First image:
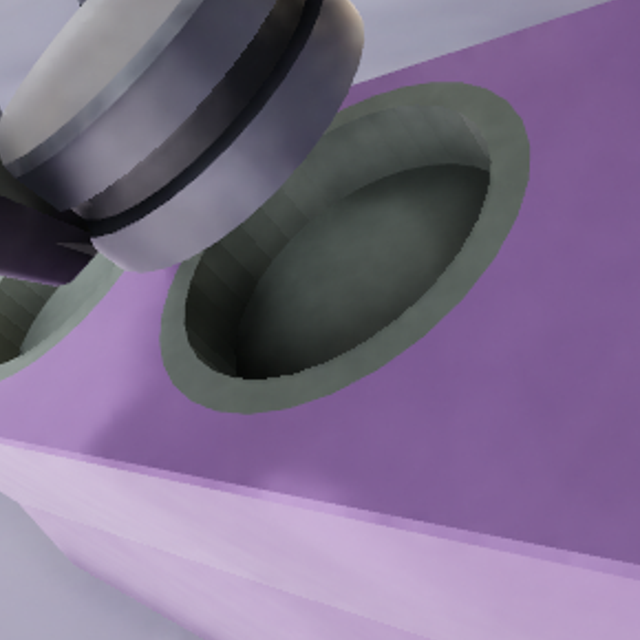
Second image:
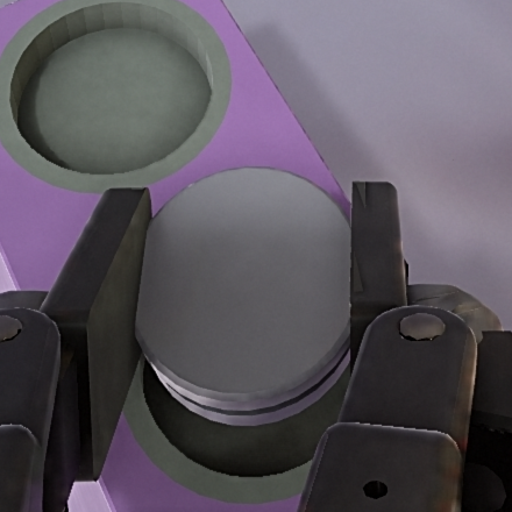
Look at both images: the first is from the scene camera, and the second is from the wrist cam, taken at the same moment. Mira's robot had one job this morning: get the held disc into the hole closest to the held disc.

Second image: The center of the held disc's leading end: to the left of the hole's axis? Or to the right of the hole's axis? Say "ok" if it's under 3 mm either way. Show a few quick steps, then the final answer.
Leading end at (254, 310), hole at (256, 350)
Gap along the axis ≈ 14.2 mm
Pushed straight in, it lands at (252, 340)
Its miss has a component of 5.2 px left
Scale that way ≈ 6.09 px/mm
Offset = 5.2 / 6.09 = 0.9 mm
=> ok

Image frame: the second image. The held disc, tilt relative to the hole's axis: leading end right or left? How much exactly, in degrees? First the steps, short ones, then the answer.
Leading end at (254, 310)
10 mm back along its center line: (249, 288)
If it were straight, that would be at (256, 287)
The difference has a component of 6.9 px left
At about 6.8 px/mm, that's 6.9 / 6.8 = 1.0 mm
Its rear end leans asin(1.0 / 10) = 6° that way, so its leading end points right
=> right, 6°

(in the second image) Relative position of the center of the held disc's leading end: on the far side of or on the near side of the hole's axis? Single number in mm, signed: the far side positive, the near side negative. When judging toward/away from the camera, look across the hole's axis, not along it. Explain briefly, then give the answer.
The second image: leading end at (254, 310), hole at (256, 350)
The first image: leading end at (229, 136), hole at (321, 229)
Let g be the gap along the axis, d the offset away from the second image's camera, and s the offset to the right in the second image
s ≈ -0.8 mm
In the second image it looks 5.6 mm out along the axis: 0.29 g + 0.96 d + 0.01 s = 5.6
In the first image it looks 12.8 mm out along the axis: 0.85 g + 0.52 d + 0.07 s = 12.8
Solving: g = 14.2 mm, d = 1.6 mm
=> +1.6
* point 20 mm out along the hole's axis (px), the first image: (203, 88)
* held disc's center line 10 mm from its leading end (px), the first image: (156, 66)
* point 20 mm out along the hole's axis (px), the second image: (260, 308)
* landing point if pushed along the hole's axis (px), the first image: (309, 230)

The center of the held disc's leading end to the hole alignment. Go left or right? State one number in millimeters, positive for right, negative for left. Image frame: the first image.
+1.0

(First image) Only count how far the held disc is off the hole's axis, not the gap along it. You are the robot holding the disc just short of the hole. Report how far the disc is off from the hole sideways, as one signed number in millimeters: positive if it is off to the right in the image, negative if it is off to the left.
-1.0 mm
